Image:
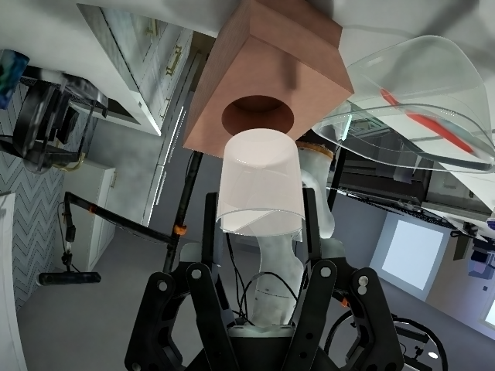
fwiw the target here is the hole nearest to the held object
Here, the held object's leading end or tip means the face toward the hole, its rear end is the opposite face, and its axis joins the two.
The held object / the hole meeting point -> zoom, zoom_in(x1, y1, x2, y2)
zoom_in(170, 50, 360, 240)
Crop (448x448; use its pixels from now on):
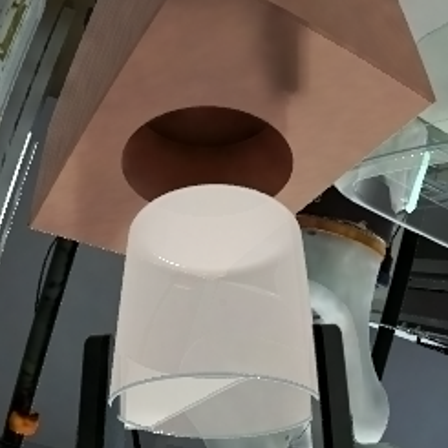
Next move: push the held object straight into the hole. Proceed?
No. Move the held object 2 mm left and 3 mm towards the camera. Then slide it straight in.
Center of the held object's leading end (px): (215, 232)
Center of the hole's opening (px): (207, 167)
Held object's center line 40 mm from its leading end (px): (215, 378)
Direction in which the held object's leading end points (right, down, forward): [0.02, -0.90, 0.43]
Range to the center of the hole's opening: 16.2 cm
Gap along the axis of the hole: 19 mm
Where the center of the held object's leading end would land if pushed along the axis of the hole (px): (214, 174)
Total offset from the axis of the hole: 4 mm
